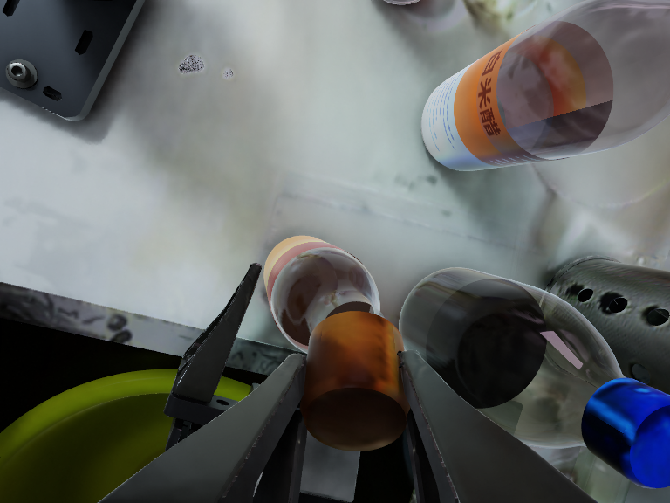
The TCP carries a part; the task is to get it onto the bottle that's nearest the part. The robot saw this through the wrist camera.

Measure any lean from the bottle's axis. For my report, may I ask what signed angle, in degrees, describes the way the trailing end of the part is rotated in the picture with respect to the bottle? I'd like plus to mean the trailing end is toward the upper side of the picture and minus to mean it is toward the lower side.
-27°

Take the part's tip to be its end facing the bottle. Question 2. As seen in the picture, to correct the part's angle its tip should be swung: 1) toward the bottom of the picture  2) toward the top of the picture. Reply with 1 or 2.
1

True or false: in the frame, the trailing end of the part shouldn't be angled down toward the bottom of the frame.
True

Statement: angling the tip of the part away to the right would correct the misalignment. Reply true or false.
false

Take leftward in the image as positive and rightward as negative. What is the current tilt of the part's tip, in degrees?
-13°

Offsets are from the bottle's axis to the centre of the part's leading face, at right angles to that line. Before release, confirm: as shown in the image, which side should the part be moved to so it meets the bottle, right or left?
Right

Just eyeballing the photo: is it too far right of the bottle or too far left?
It's too far left.
